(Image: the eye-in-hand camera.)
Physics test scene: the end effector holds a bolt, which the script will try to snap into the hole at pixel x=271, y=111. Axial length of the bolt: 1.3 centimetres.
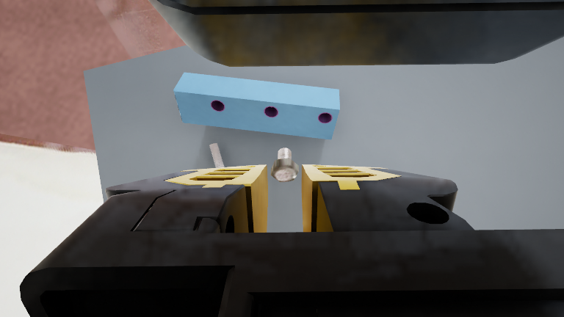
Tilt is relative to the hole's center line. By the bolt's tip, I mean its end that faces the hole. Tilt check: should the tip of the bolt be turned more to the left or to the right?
right
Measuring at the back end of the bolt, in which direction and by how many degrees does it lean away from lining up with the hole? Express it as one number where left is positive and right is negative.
-5°
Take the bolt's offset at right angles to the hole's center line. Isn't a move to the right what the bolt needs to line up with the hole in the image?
No
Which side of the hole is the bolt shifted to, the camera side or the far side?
The camera side, 3.4 mm.
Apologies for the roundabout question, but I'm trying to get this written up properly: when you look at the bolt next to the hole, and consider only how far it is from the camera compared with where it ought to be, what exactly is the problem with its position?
It's too close to the camera
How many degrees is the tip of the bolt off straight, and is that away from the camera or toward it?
6°, away from the camera
